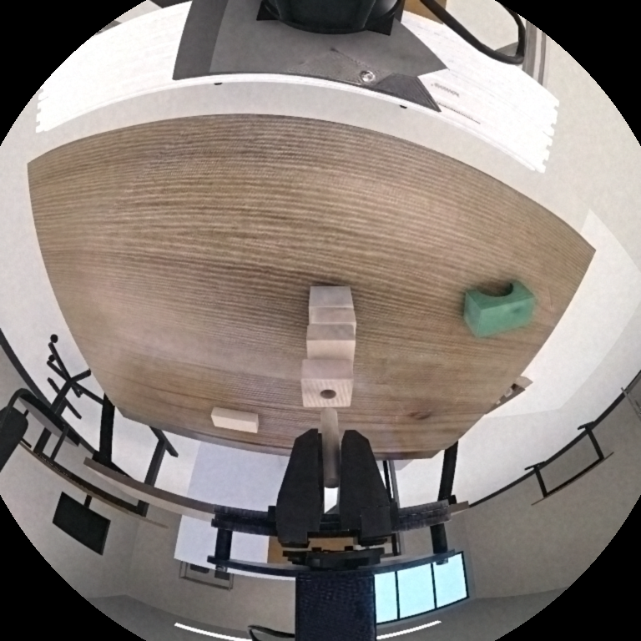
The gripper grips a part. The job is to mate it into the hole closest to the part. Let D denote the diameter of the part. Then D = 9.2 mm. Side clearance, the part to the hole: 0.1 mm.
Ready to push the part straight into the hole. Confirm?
No. Tilt the part's back end 15.2° farther from the camera, pivoting on its leading end. Then guide it straight in.
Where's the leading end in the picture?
(328, 412)
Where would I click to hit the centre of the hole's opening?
(328, 394)
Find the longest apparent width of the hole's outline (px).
16 px
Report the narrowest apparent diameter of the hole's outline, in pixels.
9 px
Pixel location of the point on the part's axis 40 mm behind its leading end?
(331, 470)
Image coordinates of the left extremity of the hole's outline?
(320, 394)
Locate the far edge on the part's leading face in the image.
(329, 418)
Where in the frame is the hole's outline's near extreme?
(328, 389)
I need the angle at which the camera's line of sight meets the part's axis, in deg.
43.0°
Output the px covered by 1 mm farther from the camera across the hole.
1.0
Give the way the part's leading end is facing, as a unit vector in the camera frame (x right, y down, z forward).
[0.00, -0.37, 0.93]
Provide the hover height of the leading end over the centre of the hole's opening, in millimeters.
13.1 mm
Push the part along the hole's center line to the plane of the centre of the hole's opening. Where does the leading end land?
(328, 394)
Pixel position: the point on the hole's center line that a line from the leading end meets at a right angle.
(328, 412)
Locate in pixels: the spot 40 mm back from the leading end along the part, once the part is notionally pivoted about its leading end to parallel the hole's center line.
(329, 479)
